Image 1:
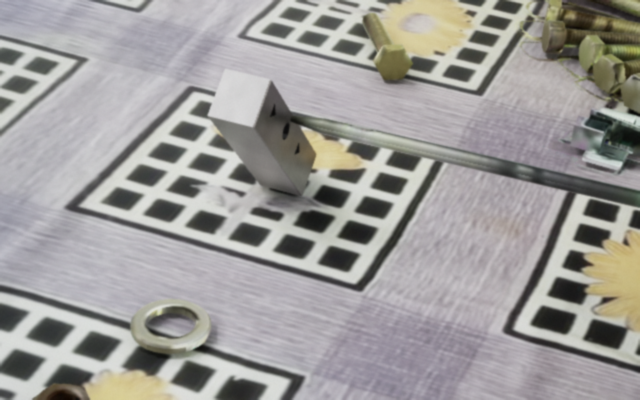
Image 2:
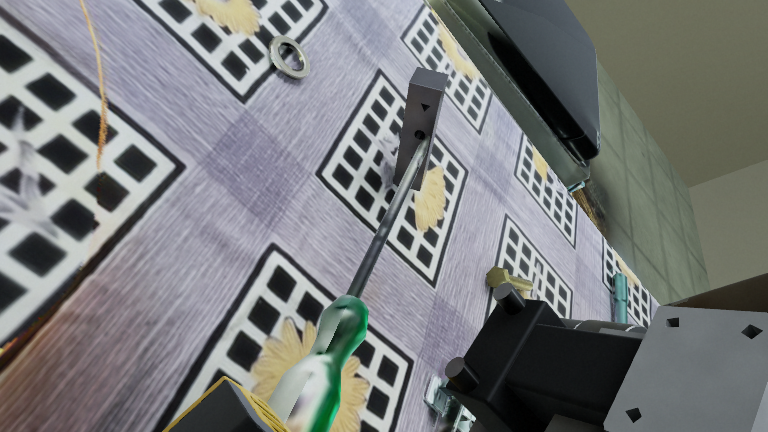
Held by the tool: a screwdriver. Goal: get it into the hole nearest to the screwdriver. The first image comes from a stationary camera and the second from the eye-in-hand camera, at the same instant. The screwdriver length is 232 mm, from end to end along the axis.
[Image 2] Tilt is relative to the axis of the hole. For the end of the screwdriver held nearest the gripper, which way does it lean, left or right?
left

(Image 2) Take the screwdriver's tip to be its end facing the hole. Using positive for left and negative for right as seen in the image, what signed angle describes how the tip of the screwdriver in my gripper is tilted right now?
-3°

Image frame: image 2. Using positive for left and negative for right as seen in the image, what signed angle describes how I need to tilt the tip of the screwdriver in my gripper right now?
3°

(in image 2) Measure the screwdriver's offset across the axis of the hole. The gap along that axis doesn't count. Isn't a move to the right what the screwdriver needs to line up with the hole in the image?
No

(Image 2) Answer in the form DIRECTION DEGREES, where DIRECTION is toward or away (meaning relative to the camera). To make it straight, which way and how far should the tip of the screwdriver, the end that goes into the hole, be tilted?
toward 6

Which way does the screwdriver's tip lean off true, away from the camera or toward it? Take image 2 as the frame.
Away

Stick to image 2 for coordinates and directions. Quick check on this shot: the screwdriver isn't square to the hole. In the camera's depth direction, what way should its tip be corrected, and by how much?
Toward the camera, 6°
